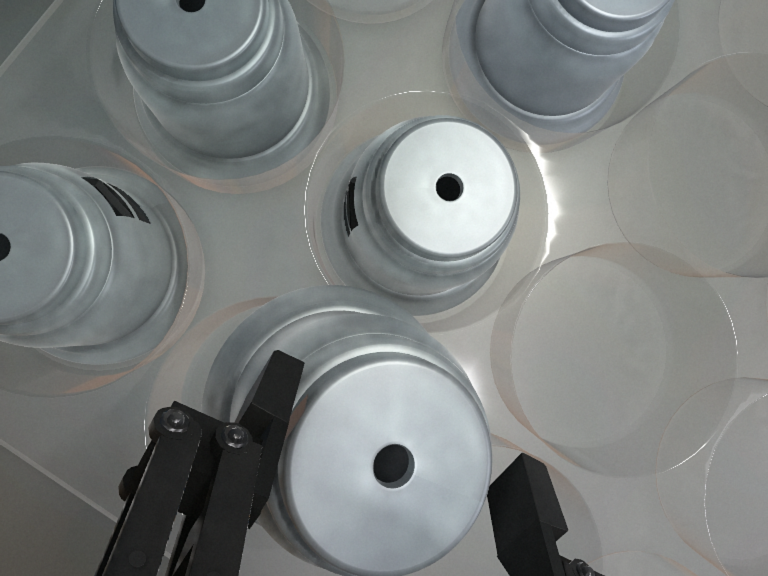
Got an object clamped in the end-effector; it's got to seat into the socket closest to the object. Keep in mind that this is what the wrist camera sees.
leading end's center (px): (332, 409)
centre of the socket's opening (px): (276, 422)
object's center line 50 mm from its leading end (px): (362, 437)
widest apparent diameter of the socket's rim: 259 px
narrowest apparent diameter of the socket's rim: 250 px
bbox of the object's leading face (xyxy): [201, 285, 448, 537]
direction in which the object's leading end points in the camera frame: [-0.26, 0.06, 0.96]

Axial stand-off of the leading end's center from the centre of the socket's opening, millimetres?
Can't tell exactly when looking along the axis: roughly 4 to 28 mm. A side view would settle it.
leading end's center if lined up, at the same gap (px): (270, 433)
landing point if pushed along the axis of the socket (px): (332, 400)

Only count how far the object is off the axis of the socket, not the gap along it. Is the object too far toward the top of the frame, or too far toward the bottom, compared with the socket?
Too far toward the top

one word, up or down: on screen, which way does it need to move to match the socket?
down

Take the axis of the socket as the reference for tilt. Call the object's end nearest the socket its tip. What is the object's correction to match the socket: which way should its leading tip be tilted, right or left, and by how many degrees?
Right, 10 degrees

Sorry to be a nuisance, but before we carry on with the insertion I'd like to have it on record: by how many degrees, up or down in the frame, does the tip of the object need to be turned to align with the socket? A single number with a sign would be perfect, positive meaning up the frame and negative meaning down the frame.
+2°

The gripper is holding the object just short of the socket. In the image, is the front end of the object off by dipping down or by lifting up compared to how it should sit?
down

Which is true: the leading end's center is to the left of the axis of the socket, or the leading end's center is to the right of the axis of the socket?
right

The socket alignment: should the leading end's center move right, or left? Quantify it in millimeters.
left, 22.3 mm
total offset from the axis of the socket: 23.8 mm
